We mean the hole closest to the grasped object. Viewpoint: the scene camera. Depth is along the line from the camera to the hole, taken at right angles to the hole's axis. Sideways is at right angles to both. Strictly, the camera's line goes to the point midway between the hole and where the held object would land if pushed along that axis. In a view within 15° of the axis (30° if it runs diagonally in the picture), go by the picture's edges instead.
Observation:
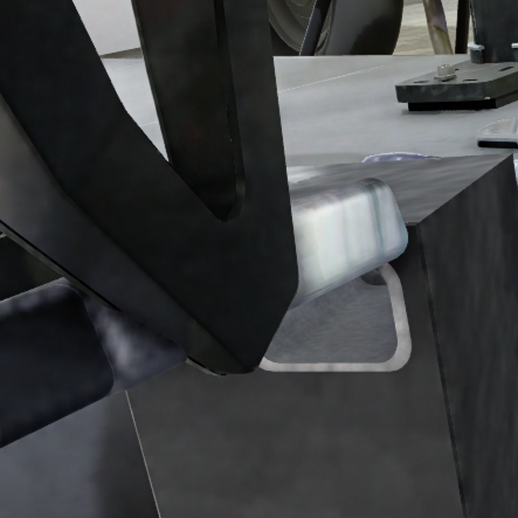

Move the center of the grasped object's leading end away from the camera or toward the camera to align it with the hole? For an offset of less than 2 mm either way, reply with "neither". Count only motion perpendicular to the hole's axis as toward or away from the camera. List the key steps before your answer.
Leading end at (344, 231), hole at (318, 315)
Gap along the axis ≈ 3.6 mm
Pushed straight in, it lands at (356, 223)
Its miss has a component of 84.5 px toward the camera
Scale that way ≈ 6.06 px/mm
Offset = 84.5 / 6.06 = 13.9 mm
Answer: Away
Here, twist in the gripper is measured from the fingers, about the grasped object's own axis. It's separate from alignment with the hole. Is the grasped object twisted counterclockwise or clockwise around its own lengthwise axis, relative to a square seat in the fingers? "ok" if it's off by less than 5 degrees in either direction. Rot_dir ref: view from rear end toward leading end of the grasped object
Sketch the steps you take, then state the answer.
Across its leading end, its midline runs from (330, 194) to (358, 266)
Square in the fingers, that would run from (338, 193) to (350, 268)
So it's rolled about 14° counterclockwise
Answer: Counterclockwise
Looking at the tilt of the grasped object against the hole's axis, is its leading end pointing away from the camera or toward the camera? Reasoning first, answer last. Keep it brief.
Leading end at (344, 231)
50 mm back along its center line: (111, 325)
If it were straight, that would be at (121, 378)
The difference has a component of 22.9 px toward the camera
At about 7.87 px/mm, that's 22.9 / 7.87 = 2.9 mm
Its rear end leans asin(2.9 / 50) = 3° that way, so its leading end points away from the camera
Answer: Away
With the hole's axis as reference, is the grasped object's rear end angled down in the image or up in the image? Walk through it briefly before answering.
Leading end at (344, 231)
50 mm back along its center line: (111, 325)
If it were straight, that would be at (121, 378)
The difference has a component of 48.7 px up in the image
At about 10.59 px/mm, that's 48.7 / 10.59 = 4.6 mm
Its rear end leans asin(4.6 / 50) = 5° that way, so its leading end points down in the image
Answer: Up
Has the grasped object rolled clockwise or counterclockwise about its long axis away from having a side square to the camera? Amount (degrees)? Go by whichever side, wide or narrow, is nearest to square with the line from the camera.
2 degrees clockwise
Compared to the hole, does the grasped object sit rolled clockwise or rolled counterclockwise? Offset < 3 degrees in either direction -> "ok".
Counterclockwise
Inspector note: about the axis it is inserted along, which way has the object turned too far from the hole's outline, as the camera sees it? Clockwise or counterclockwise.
counterclockwise
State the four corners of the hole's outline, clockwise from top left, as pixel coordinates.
(236, 268), (384, 263), (401, 363), (258, 363)
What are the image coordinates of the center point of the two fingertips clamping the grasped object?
(161, 330)
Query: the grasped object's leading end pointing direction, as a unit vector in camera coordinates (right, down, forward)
[0.31, -0.28, 0.91]
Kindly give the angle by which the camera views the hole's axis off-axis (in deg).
35
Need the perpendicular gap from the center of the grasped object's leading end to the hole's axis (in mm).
15.7
